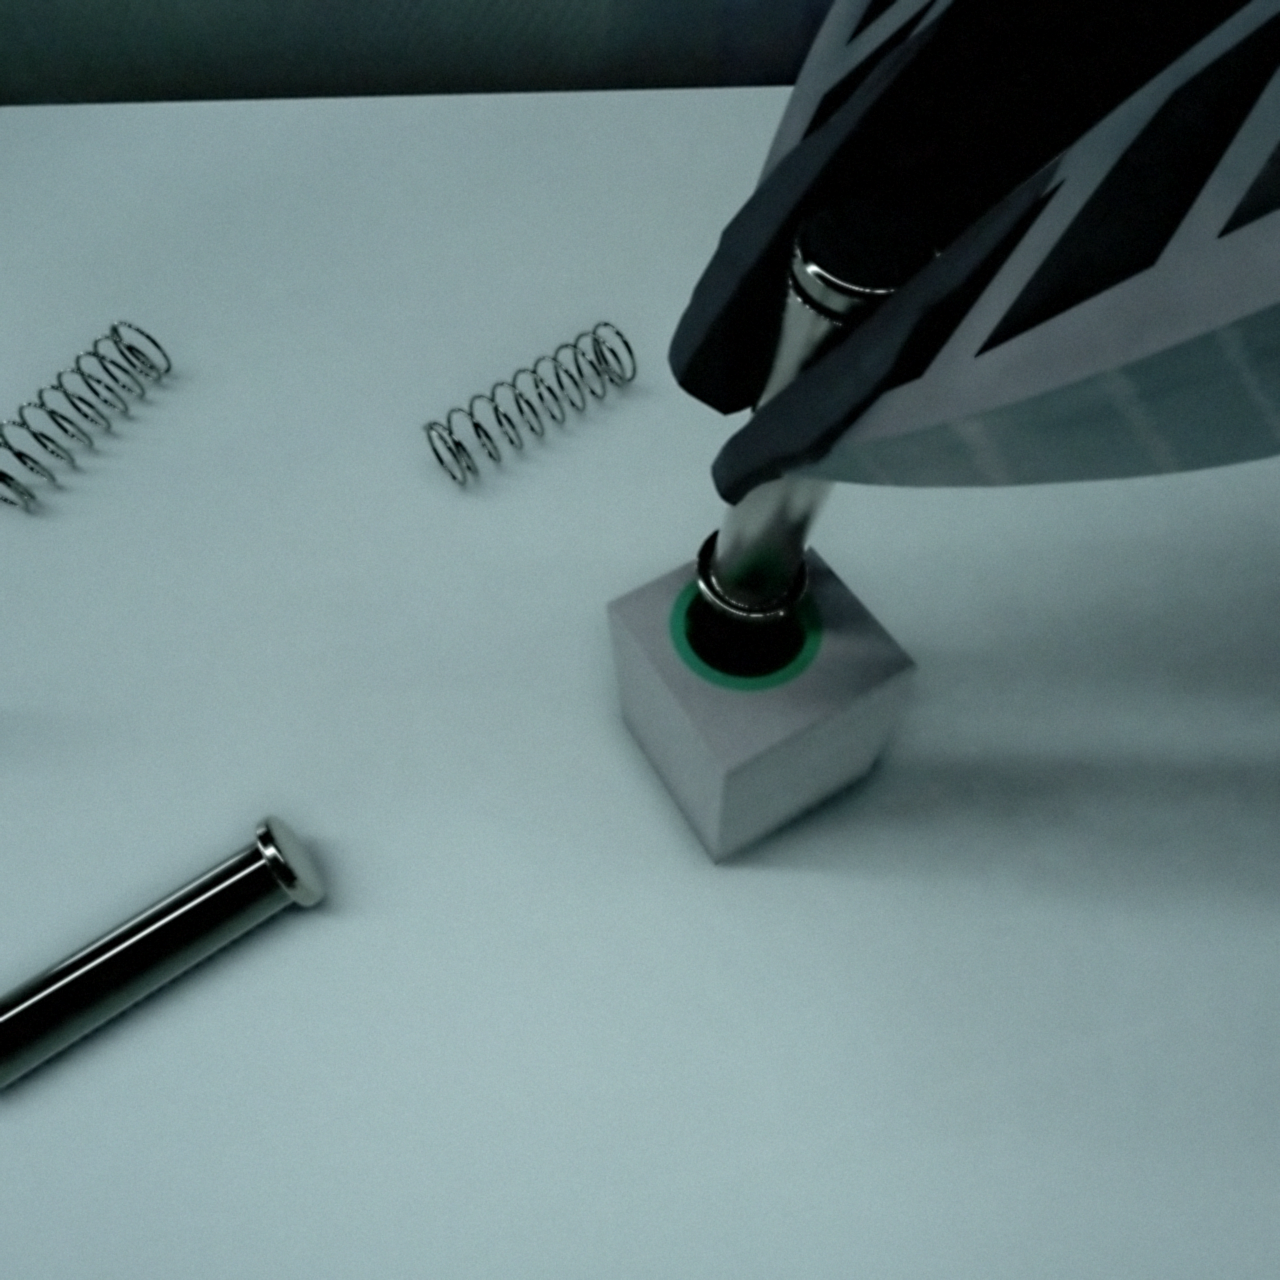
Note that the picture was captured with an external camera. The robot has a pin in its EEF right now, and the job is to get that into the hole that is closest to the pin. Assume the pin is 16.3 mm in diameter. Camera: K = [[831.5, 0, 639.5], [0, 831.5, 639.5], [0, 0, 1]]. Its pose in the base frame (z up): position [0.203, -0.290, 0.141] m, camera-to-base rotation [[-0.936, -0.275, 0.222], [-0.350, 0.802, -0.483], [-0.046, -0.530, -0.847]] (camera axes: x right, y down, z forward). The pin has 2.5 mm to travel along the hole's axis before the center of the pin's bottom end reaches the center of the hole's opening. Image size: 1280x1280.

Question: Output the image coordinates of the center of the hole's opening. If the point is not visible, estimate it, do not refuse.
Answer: x=745, y=624
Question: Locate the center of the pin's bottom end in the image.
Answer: x=749, y=577
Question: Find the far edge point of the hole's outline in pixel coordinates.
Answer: x=751, y=575
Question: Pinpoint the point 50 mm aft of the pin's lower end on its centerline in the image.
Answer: x=841, y=319
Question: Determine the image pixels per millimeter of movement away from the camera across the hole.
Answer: 5.8
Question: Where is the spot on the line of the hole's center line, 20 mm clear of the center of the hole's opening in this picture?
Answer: x=755, y=536
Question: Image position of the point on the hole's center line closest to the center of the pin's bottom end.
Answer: x=746, y=614
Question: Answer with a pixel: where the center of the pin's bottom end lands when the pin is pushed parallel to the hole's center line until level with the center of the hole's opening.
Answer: x=748, y=587
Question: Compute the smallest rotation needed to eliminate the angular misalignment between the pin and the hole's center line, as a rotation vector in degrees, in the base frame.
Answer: [6, 8, 0]
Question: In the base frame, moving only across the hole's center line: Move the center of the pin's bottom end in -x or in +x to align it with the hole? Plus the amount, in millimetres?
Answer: -x, 1.5 mm
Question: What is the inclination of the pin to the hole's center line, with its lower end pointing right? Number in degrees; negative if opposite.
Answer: -7
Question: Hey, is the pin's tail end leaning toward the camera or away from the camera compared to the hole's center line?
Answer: toward
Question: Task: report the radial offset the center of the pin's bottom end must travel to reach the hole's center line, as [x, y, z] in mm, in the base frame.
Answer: [-1.5, 6.3, 0.0]
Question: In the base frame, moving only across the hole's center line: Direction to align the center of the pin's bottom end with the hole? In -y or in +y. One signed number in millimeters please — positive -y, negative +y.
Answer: -6.3
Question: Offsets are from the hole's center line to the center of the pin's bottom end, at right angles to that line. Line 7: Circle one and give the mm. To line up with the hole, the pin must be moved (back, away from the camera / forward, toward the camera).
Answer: Forward, toward the camera, 6.5 mm
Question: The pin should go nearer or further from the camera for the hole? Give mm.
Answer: Nearer, 6.5 mm.
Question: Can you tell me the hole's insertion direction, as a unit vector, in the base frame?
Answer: [0.00, 0.00, -1.00]
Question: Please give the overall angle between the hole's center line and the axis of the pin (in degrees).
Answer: 10°
